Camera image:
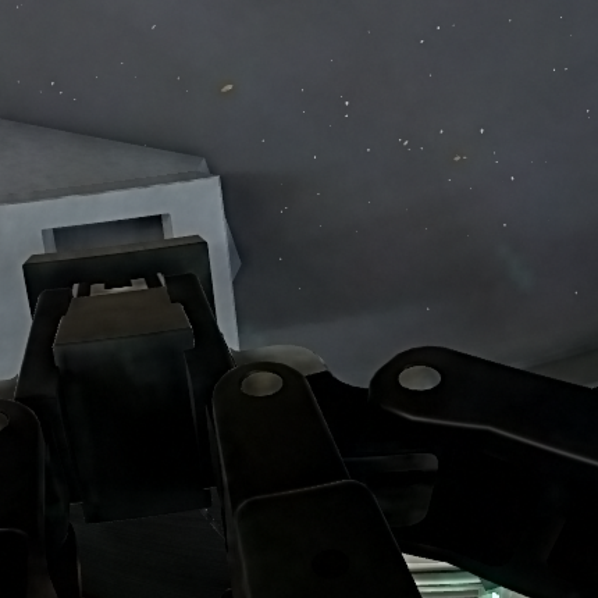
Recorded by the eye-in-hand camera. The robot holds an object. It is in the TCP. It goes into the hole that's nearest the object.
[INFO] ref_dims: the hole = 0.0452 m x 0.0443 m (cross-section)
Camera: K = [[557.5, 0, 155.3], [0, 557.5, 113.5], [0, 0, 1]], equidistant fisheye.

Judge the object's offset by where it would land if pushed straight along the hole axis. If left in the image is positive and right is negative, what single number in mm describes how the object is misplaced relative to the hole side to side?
-1.6 mm

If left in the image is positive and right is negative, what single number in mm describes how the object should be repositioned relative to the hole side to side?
+1.6 mm

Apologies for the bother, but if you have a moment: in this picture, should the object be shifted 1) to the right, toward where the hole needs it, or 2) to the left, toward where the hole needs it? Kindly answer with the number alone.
2

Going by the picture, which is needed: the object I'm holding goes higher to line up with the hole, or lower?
lower

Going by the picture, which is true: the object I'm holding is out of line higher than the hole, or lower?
higher

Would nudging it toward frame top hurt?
Yes
